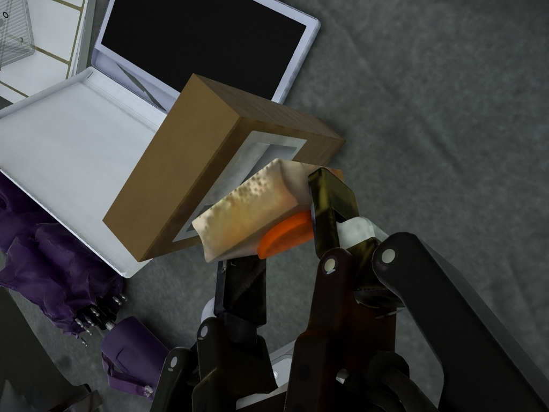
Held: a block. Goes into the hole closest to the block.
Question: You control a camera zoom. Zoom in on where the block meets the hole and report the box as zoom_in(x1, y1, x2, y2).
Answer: zoom_in(80, 0, 410, 330)
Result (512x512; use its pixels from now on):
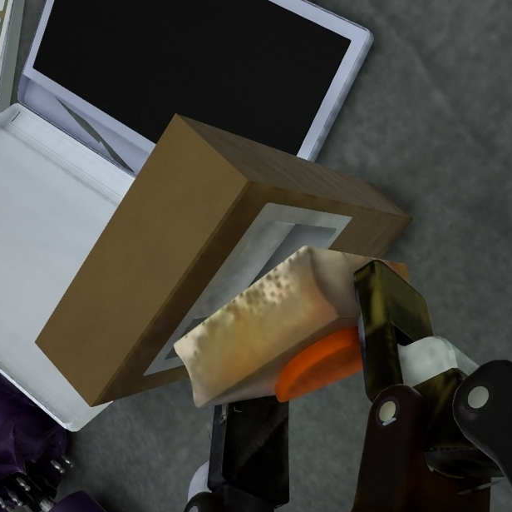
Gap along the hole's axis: 18 mm

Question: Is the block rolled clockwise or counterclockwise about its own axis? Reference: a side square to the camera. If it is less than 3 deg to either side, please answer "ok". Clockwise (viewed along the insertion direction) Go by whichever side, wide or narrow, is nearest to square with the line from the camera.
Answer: Counterclockwise
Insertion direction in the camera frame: [-0.70, -0.68, 0.24]

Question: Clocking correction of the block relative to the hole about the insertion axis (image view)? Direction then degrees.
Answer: CW 5 deg
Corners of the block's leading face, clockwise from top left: (171, 344), (304, 243), (405, 262), (287, 340)
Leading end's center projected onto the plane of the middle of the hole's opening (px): (248, 257)

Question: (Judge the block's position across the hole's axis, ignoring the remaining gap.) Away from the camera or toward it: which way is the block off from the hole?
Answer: toward

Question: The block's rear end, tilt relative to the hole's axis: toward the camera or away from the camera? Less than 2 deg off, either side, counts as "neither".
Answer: Toward

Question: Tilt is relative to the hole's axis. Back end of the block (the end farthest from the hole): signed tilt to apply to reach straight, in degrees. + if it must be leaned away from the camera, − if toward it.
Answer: 4°
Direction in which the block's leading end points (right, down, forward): [-0.39, -0.88, 0.28]
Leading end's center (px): (294, 301)
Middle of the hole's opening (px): (257, 289)
